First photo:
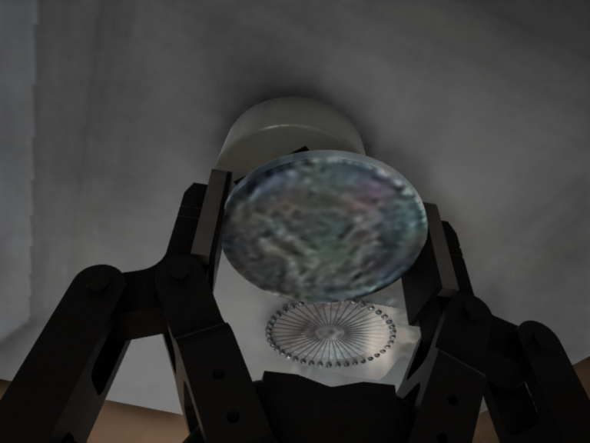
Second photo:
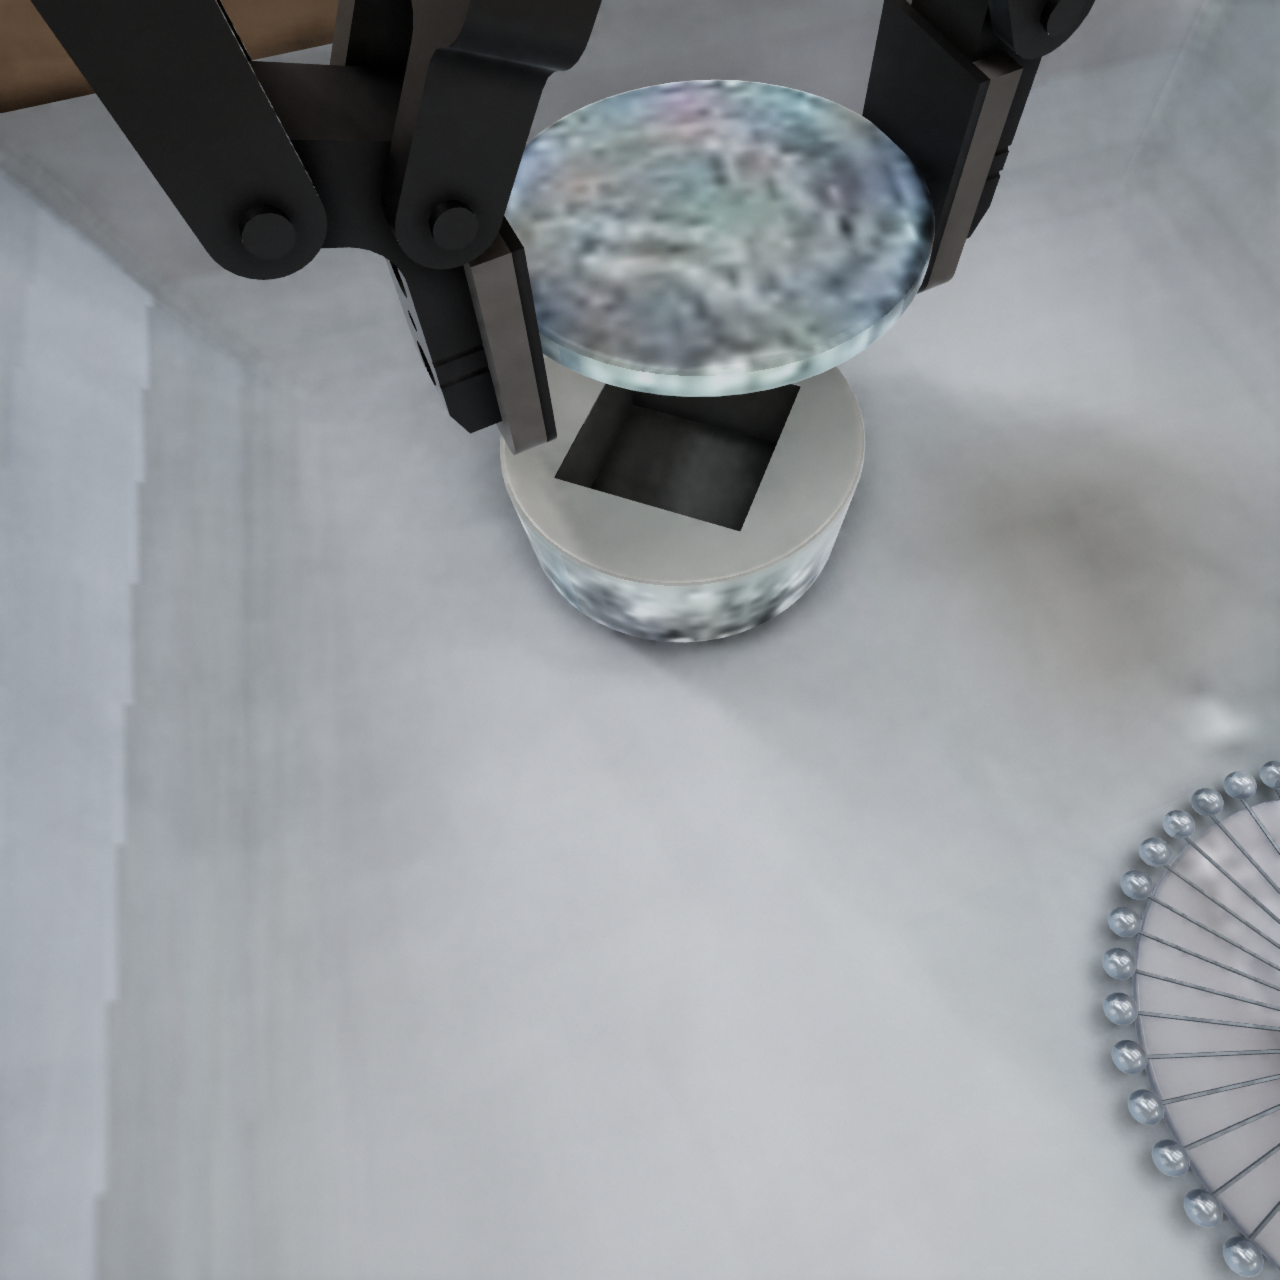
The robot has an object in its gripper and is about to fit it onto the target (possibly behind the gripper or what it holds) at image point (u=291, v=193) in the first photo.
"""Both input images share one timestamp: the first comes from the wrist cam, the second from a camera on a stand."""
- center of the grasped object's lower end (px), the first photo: (322, 232)
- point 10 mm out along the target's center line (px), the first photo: (290, 211)
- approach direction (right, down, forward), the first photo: [0.04, -0.71, 0.70]
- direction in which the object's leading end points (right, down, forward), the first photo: [0.02, -0.70, 0.72]
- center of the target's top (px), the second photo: (680, 430)
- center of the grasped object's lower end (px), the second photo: (703, 237)
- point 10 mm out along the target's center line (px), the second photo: (679, 387)
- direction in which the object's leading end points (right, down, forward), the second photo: [0.06, 0.50, 0.87]
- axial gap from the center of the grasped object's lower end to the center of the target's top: 27 mm
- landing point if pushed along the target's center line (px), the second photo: (703, 371)
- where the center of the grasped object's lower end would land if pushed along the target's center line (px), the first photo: (321, 177)
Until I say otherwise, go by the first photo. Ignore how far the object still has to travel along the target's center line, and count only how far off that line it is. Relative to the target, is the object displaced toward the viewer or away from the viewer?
Toward the viewer
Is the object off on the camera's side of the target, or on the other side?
the camera's side
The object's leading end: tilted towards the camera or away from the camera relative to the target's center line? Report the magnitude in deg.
away, 1.0°
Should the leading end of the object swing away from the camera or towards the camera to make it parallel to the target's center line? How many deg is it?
towards, 1.0°
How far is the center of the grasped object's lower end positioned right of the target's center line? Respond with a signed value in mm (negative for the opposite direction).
11
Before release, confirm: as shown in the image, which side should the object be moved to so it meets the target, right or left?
Left
